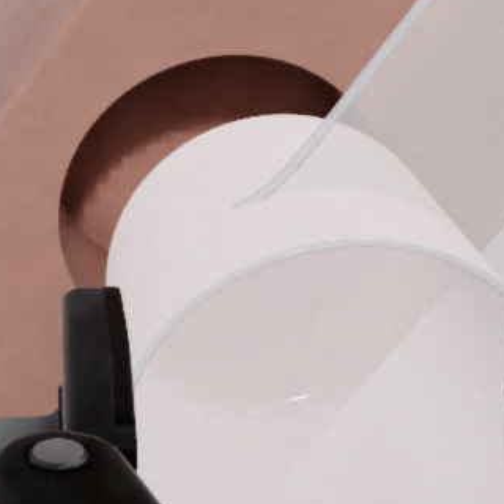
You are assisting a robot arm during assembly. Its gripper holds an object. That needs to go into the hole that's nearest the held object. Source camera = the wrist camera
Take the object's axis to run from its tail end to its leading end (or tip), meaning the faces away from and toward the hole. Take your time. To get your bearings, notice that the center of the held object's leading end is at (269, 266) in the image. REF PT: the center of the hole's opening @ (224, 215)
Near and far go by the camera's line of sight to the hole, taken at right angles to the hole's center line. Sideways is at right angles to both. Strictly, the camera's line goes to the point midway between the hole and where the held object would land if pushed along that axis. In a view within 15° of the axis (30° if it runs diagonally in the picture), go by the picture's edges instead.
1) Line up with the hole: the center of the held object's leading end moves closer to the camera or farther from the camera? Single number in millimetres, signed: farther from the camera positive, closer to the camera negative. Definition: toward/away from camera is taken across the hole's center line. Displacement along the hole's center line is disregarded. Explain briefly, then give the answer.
Leading end at (269, 266), hole at (224, 215)
Gap along the axis ≈ 13.4 mm
Pushed straight in, it lands at (251, 224)
Its miss has a component of 18.8 px farther from the camera
Scale that way ≈ 6.34 px/mm
Offset = 18.8 / 6.34 = 3.0 mm
Final answer: -3.0
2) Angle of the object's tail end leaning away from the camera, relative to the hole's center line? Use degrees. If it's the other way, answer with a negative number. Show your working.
Leading end at (269, 266)
30 mm back along its center line: (310, 371)
If it were straight, that would be at (319, 381)
The difference has a component of 12.2 px closer to the camera
At about 7.28 px/mm, that's 12.2 / 7.28 = 1.7 mm
Its tail end leans asin(1.7 / 30) = 3° that way, so its leading end points farther from the camera
Final answer: -3
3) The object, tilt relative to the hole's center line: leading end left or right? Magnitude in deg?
1° right
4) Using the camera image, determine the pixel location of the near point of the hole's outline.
(163, 70)
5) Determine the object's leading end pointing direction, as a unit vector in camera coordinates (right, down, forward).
[-0.04, -0.43, 0.90]
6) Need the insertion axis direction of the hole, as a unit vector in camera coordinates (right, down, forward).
[-0.08, -0.47, 0.88]
